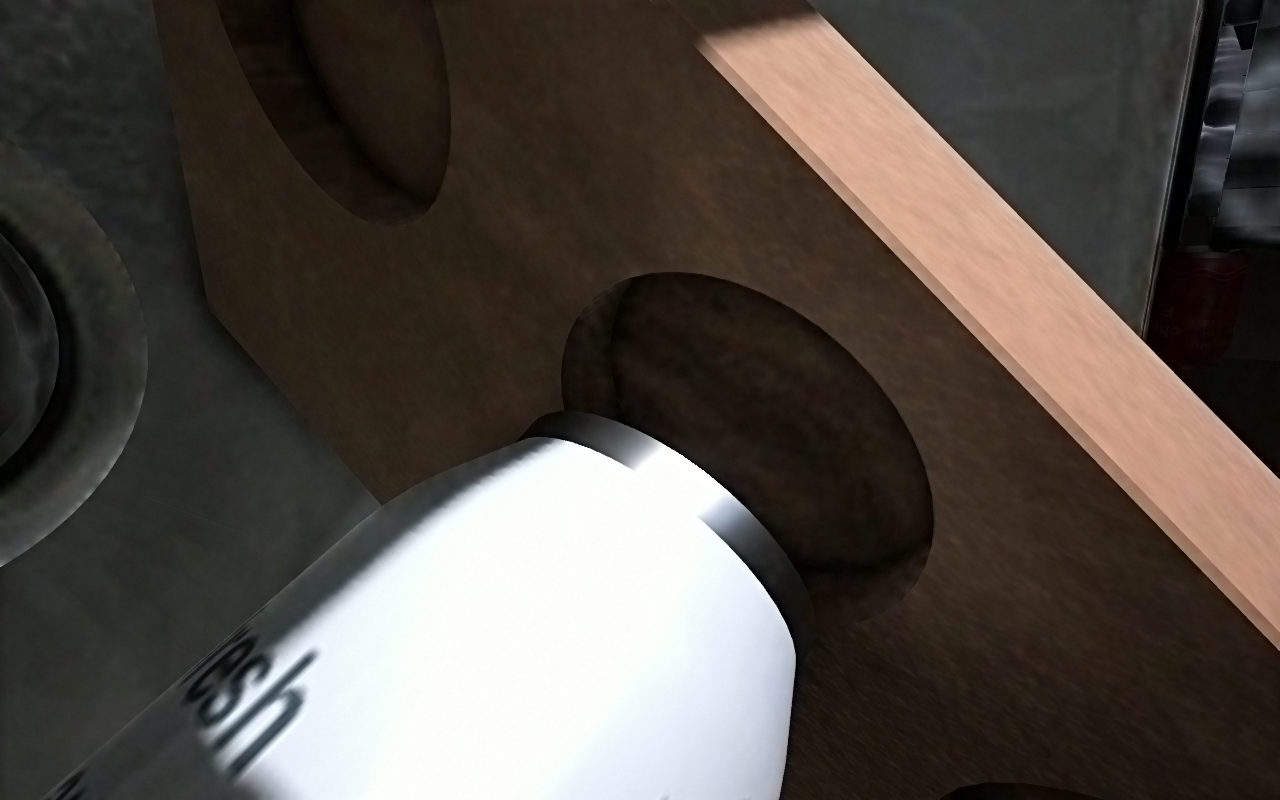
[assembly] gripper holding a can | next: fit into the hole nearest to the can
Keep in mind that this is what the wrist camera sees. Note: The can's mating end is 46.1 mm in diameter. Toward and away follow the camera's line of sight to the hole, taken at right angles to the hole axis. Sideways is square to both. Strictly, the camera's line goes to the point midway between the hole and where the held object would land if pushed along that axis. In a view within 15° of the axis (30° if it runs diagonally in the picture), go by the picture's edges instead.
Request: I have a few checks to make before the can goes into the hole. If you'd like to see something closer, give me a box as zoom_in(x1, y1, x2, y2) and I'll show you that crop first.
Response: zoom_in(330, 80, 1040, 790)
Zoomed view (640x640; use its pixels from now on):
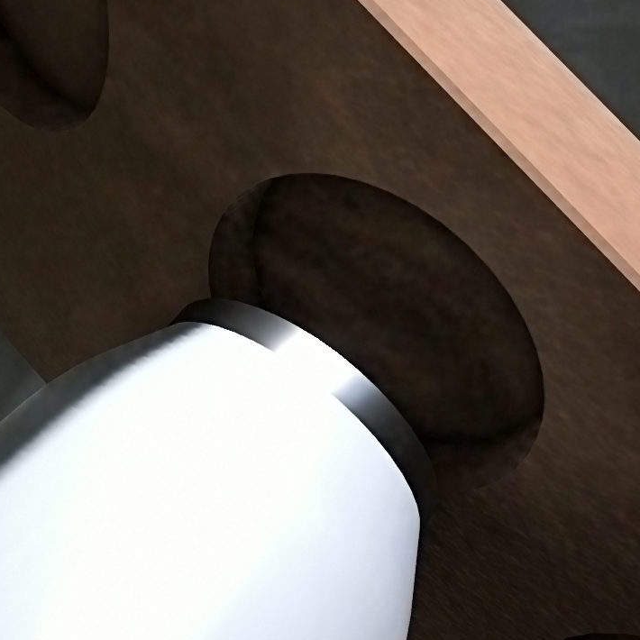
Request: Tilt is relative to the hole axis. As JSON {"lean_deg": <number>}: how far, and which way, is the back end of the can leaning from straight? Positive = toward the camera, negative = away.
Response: {"lean_deg": -7.3}
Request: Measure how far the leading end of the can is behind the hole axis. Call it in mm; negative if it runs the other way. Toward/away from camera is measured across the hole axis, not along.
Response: 11.1
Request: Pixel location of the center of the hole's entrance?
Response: (347, 349)
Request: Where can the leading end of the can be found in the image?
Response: (291, 420)
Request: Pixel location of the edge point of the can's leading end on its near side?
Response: (348, 361)
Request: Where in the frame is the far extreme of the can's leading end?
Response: (256, 456)
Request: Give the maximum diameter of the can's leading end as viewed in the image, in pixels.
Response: 322 px
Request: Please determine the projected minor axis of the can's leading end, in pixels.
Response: 131 px
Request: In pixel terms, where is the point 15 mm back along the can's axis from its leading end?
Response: (221, 510)
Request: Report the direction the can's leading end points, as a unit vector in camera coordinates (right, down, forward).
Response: [0.58, -0.61, 0.54]
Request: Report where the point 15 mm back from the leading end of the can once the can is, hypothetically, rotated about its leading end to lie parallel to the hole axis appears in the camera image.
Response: (218, 501)
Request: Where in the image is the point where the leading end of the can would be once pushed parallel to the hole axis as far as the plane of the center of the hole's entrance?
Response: (318, 390)
